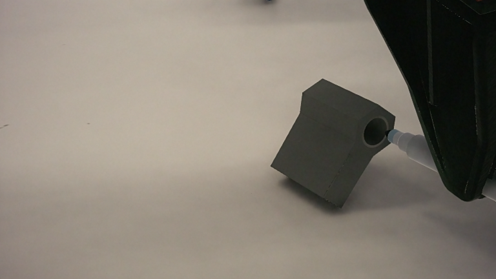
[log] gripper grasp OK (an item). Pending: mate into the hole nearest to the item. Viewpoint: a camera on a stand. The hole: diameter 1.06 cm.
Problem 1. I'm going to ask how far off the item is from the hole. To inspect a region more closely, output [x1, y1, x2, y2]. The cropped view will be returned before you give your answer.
[360, 80, 460, 180]
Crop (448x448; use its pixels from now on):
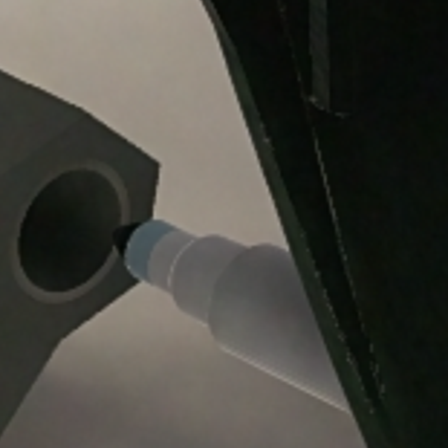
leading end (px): (118,233)
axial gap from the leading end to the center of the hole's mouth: 7.2 mm
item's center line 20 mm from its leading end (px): (284,314)
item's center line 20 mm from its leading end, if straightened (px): (282,314)
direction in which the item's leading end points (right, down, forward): [-0.55, -0.32, 0.78]

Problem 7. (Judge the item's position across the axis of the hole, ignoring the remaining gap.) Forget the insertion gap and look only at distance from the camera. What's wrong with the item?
Too close to the camera.

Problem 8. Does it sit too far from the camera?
No.

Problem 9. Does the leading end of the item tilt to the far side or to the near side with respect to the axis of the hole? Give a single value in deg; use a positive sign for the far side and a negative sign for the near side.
-0.3
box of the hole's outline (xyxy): [17, 168, 121, 292]
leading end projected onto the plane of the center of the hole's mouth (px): (62,206)
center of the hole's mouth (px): (69,231)
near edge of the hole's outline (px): (27,209)
